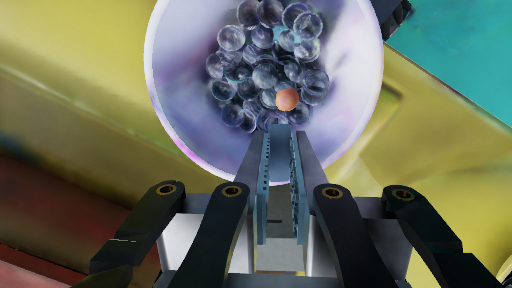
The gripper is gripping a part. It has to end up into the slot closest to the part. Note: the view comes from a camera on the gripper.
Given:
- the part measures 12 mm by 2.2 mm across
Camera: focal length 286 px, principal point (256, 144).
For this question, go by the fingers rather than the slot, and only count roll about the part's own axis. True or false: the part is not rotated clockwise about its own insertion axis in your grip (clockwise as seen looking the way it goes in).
True
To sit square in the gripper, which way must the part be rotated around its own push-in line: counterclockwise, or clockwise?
It must be rotated clockwise, by 8.3 degrees.
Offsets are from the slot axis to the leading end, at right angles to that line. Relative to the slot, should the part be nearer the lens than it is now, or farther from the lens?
Farther
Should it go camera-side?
No.
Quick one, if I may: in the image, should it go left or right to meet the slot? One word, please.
left
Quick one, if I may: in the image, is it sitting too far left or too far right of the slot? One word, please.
right
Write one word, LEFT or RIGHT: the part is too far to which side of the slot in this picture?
RIGHT
